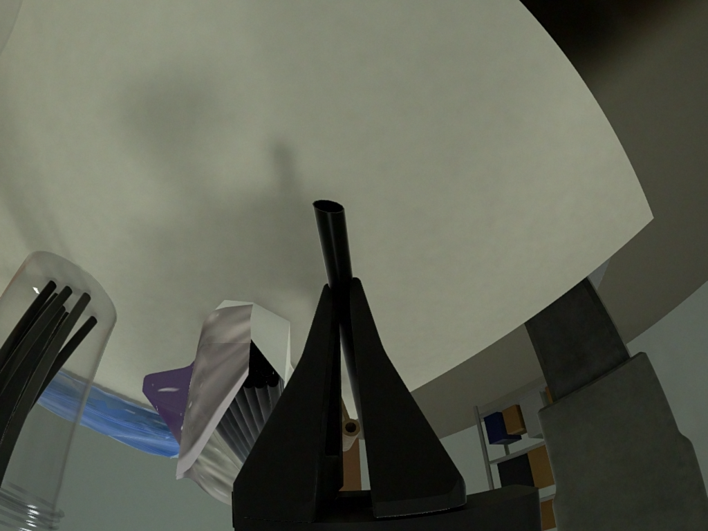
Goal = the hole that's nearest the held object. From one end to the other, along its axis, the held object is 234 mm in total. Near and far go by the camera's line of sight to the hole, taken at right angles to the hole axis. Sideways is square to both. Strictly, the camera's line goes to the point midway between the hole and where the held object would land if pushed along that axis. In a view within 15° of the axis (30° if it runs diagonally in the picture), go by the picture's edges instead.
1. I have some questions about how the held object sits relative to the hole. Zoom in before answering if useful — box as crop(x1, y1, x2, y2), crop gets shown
crop(320, 390, 420, 490)
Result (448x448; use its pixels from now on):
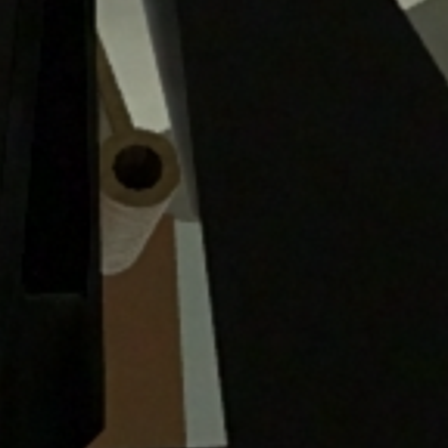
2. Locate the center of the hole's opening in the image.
[137, 167]
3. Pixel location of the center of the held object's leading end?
[211, 201]
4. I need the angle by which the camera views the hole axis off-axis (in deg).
19°
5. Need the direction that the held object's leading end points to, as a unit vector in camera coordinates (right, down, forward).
[0.08, 0.70, 0.71]
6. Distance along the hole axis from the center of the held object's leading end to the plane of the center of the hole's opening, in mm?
8.0 mm
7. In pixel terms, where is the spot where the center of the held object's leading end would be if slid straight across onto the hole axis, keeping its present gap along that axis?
[143, 155]
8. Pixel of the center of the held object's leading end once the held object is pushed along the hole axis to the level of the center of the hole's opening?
[204, 212]
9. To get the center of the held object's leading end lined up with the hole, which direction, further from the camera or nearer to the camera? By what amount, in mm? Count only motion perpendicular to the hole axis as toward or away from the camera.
Further, 2.1 mm
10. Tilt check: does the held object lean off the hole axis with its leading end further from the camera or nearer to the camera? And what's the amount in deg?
Hard to tell from this view: probably between 5° nearer and 49° further. I'd look again from closer, or from another side.
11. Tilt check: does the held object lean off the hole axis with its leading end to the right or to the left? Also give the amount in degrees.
Can't tell exactly from this view: somewhere between 24° left and 30° right. I'd look again from closer, or from another side.
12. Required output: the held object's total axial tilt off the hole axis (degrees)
13°
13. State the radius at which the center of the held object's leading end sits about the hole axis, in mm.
16.0 mm
